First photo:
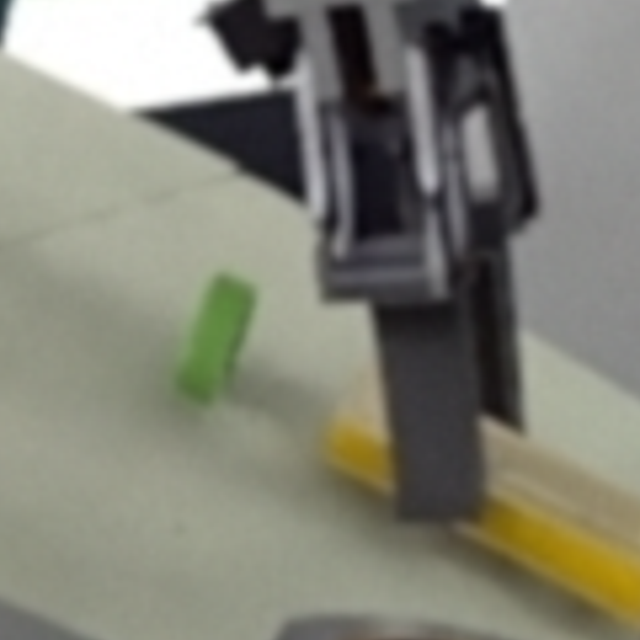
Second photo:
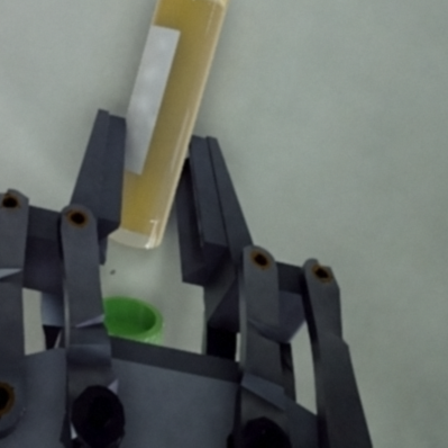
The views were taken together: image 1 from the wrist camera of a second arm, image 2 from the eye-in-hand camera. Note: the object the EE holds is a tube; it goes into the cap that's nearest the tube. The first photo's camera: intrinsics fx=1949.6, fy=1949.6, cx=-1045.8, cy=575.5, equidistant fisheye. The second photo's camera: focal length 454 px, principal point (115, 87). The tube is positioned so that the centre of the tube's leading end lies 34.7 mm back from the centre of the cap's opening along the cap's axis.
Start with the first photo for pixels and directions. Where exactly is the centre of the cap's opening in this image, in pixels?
(235, 348)
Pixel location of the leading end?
(348, 411)
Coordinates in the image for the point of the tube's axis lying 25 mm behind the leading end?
(430, 451)
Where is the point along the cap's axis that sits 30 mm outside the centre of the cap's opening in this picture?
(335, 396)
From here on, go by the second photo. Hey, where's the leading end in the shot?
(128, 232)
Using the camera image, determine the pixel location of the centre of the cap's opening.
(122, 316)
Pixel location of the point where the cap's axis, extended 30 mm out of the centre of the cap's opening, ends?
(127, 245)
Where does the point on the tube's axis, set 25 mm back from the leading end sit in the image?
(144, 176)
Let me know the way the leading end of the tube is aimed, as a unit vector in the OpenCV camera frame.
[-0.25, 0.96, 0.10]
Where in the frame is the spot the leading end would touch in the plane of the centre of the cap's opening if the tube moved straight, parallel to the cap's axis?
(123, 313)
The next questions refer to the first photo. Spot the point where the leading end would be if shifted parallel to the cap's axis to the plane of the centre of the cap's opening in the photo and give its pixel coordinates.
(232, 355)
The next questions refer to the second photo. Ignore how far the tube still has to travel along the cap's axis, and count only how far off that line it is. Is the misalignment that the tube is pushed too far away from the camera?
Yes
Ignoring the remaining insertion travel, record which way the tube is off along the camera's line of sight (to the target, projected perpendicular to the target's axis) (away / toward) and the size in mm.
Away, 2 mm
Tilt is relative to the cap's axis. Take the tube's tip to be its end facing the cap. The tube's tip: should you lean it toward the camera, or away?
toward
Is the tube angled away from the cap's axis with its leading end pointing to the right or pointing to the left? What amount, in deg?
11 degrees left
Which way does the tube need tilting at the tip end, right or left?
Right
